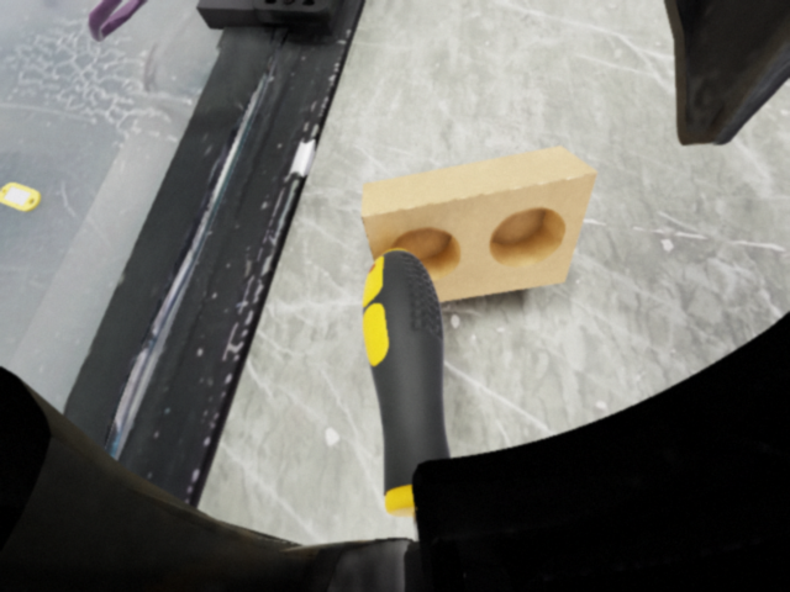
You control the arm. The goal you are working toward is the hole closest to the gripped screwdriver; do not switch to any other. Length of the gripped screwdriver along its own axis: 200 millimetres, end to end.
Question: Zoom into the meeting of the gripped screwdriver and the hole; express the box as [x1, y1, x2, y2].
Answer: [210, 160, 550, 500]
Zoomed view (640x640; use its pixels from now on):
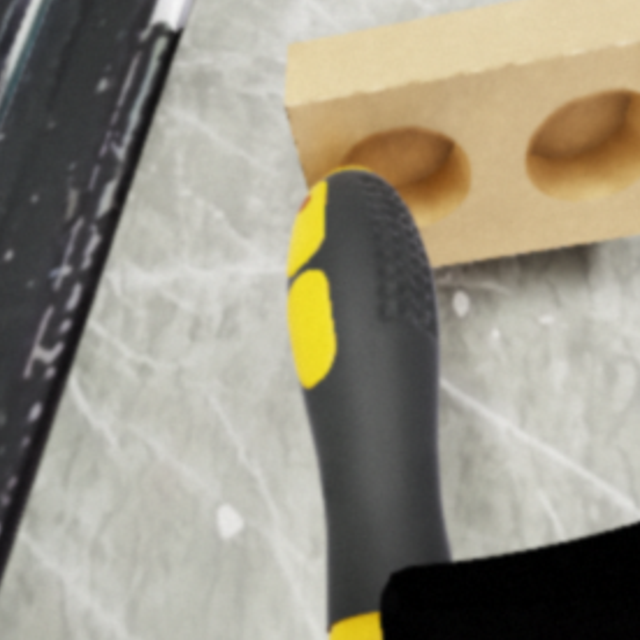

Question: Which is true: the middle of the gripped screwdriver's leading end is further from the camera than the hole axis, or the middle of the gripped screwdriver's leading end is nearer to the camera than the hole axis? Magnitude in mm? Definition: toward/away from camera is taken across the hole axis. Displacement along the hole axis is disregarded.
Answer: nearer, 2.5 mm

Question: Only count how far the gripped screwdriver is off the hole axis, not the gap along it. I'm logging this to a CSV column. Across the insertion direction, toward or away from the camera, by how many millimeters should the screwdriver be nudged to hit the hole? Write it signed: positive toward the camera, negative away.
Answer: -2.5

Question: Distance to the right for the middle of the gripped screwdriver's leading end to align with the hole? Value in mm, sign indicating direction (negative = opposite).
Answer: 14.2

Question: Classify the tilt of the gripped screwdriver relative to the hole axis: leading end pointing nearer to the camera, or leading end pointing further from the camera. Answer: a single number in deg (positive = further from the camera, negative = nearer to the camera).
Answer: -2

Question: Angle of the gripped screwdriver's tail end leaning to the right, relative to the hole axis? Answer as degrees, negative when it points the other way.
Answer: 0
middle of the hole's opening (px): (403, 182)
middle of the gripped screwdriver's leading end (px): (350, 190)
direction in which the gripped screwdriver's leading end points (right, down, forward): [-0.06, -0.71, 0.70]
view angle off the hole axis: 37 degrees
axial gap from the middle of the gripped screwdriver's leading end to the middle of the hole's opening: 3.0 mm
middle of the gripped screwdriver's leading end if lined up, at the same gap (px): (404, 189)
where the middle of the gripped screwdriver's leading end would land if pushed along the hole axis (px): (349, 183)
